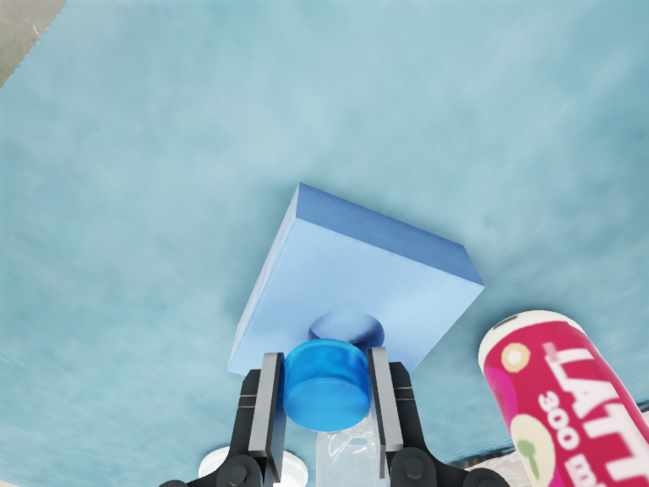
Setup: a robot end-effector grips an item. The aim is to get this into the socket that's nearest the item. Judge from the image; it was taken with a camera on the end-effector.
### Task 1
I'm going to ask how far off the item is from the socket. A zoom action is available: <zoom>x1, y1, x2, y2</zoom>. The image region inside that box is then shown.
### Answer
<zoom>200, 240, 420, 460</zoom>
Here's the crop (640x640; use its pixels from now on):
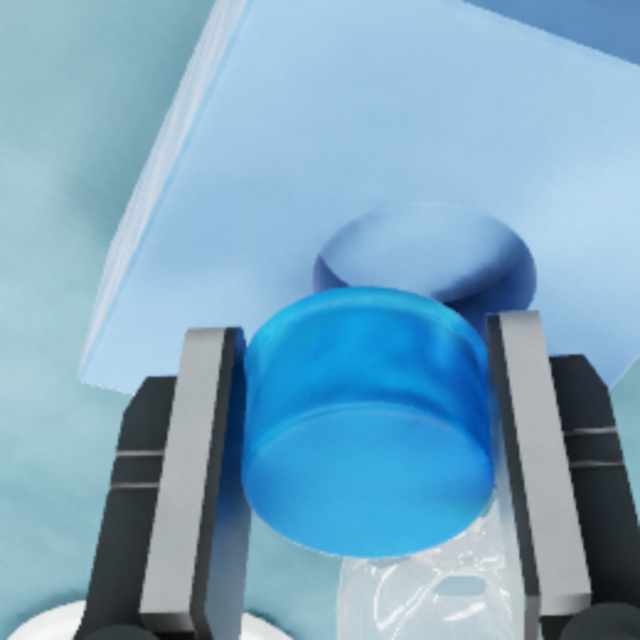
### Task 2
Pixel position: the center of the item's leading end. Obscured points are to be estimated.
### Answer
(366, 369)
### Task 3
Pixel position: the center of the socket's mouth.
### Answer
(424, 283)
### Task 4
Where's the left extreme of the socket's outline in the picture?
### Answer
(311, 287)
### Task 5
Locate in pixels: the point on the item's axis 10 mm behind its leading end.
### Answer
(368, 435)
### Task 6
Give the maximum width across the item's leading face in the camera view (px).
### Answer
248
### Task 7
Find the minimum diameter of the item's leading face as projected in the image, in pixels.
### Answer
164
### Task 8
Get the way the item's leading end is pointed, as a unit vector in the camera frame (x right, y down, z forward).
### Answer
[-0.01, -0.54, 0.84]
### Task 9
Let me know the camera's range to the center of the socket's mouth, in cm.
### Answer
17.4 cm
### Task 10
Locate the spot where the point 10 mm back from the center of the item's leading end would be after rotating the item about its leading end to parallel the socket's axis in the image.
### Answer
(367, 436)
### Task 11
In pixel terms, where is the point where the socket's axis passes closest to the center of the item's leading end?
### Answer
(431, 401)
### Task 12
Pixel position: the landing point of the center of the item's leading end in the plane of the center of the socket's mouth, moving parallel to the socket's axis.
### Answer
(366, 252)
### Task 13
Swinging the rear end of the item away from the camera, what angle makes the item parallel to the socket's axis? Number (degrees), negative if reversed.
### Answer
1.2
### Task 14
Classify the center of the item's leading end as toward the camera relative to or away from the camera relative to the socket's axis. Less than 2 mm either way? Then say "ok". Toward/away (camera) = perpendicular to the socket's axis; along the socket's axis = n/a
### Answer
toward
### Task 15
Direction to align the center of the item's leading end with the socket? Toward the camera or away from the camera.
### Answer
away
